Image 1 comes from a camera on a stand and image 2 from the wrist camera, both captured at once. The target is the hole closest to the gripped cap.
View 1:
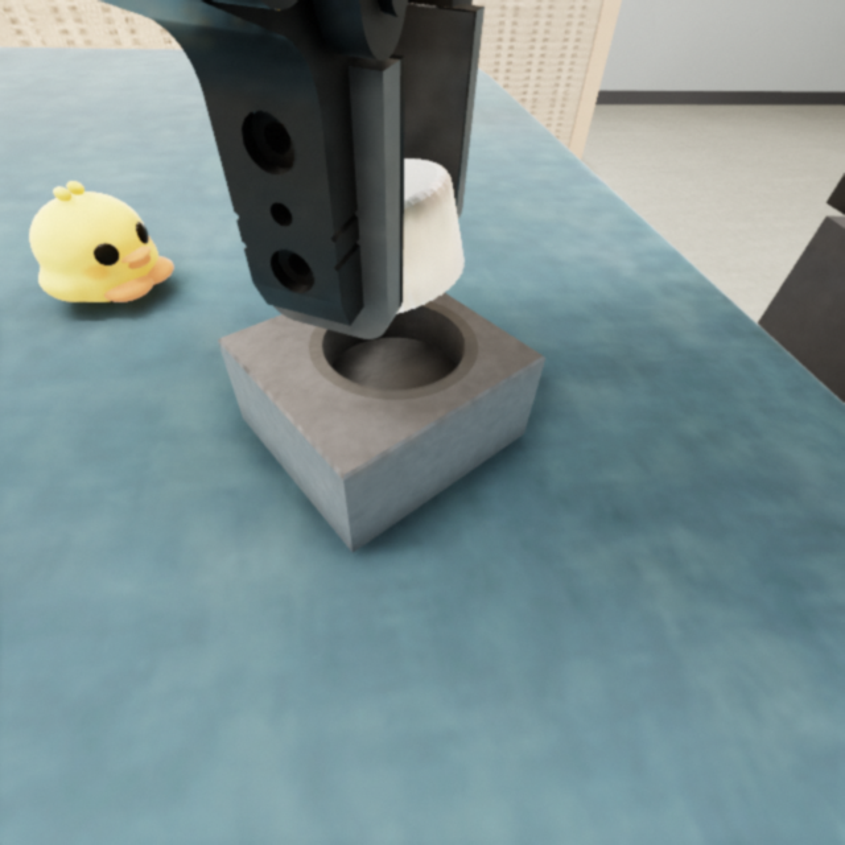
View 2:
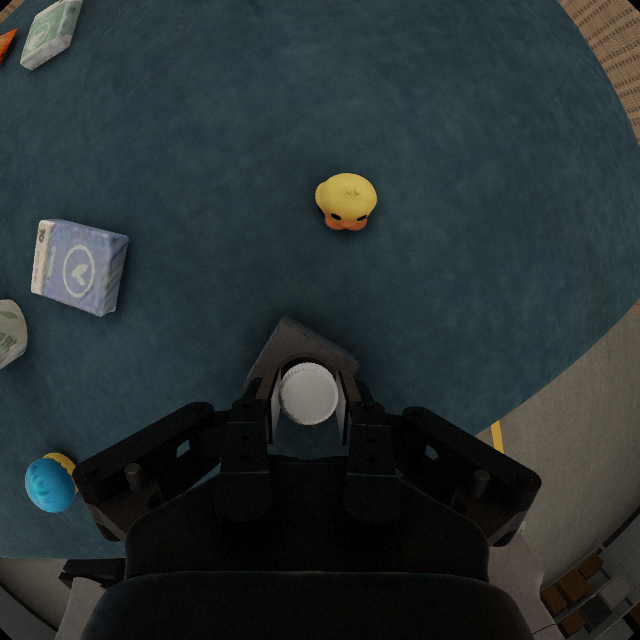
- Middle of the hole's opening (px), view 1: [394, 341]
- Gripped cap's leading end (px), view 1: [389, 276]
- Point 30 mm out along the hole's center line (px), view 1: [393, 199]
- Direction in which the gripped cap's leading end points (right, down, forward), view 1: [0.19, 0.70, 0.68]
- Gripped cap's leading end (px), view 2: [308, 390]
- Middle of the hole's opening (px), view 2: [305, 382]
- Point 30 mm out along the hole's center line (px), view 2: [306, 406]
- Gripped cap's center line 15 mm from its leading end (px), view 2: [308, 396]
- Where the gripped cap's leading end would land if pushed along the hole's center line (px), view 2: [307, 379]
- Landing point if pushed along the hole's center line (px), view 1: [390, 336]

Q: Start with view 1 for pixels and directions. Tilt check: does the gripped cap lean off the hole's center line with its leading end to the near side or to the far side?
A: Near side

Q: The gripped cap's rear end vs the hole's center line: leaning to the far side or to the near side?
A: Far side

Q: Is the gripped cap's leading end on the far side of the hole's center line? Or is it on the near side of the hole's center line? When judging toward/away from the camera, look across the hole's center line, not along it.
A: Far side

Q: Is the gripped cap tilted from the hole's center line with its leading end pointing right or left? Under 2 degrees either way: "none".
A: Right
